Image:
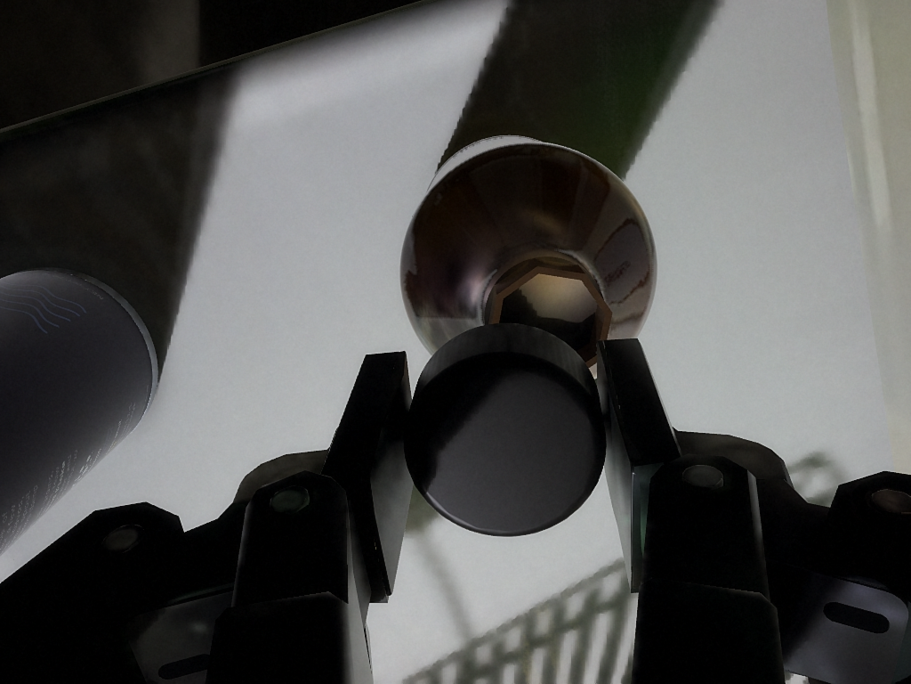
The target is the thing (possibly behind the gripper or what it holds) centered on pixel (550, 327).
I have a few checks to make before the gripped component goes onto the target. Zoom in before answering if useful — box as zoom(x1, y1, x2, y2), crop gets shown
zoom(290, 170, 690, 570)
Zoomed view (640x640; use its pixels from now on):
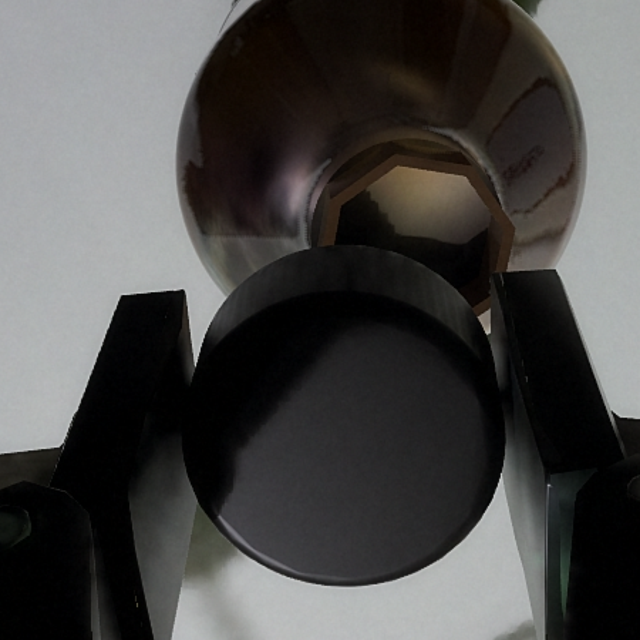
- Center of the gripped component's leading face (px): (345, 386)
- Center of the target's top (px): (416, 251)
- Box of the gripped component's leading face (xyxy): [197, 244, 495, 518]
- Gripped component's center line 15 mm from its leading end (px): (342, 449)
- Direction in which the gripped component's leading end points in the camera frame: [0.08, -0.31, 0.95]
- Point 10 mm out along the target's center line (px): (424, 272)
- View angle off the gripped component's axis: 23.1°
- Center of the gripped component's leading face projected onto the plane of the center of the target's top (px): (332, 297)
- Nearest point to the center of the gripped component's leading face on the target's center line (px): (448, 330)
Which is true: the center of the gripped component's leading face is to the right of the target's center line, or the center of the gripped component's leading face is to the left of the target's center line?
Left
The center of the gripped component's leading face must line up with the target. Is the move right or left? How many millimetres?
Right, 11.8 mm
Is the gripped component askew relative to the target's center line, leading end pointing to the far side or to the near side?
Near side
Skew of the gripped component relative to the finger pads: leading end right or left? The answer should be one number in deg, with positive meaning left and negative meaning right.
-0.4
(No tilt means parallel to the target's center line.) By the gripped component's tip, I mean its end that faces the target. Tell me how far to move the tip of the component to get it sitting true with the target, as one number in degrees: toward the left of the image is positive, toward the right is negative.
4.4°
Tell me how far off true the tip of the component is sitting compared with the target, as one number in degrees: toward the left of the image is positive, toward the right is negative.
-4.4°
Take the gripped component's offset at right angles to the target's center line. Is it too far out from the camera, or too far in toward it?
Too far out from the camera, 3.0 mm.
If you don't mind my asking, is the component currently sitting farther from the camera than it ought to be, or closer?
farther
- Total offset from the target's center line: 12.2 mm
